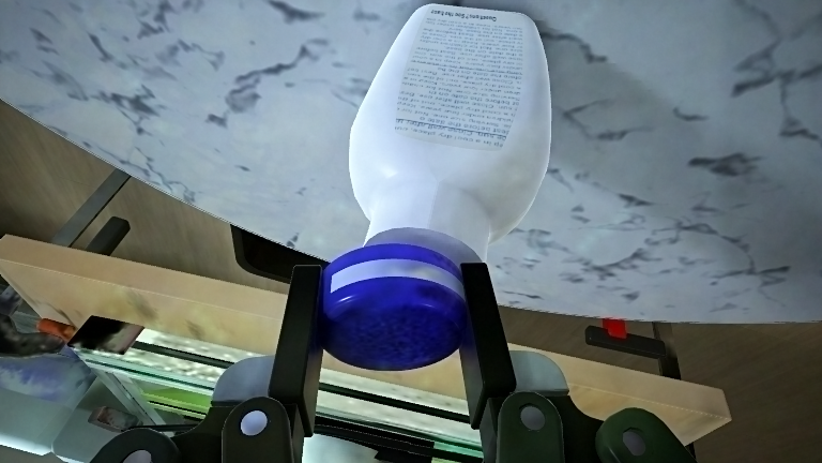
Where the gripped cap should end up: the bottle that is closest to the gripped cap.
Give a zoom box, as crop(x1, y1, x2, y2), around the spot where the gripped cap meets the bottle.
crop(280, 160, 560, 440)
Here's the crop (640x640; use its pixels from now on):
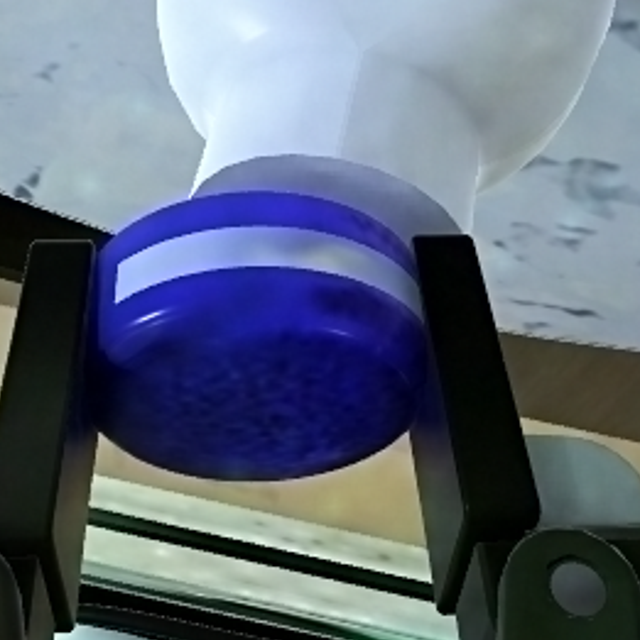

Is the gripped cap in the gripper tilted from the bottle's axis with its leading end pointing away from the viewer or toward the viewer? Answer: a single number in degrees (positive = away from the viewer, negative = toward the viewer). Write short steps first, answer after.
If it were straight, the gripped cap would be seen about 58° from end-on
It's seen about 55° from end-on
Its rear end leans 58 - 55 = 3° toward the viewer, so its leading end points away from the viewer
So: 3

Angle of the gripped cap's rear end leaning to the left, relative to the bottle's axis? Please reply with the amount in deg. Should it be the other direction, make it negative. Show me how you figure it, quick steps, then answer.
Leading end at (254, 294)
10 mm back along its center line: (256, 366)
If it were straight, that would be at (236, 365)
The difference has a component of 19.0 px to the right
At about 8.7 px/mm, that's 19.0 / 8.7 = 2.2 mm
Its rear end leans asin(2.2 / 10) = 13° that way, so its leading end points to the left
So: -13

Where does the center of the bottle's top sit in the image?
(323, 251)

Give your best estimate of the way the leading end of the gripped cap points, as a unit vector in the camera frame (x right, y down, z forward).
[-0.04, -0.74, 0.67]

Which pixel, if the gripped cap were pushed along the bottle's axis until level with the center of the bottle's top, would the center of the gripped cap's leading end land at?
(268, 241)

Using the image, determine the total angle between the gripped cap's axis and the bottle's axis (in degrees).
13°
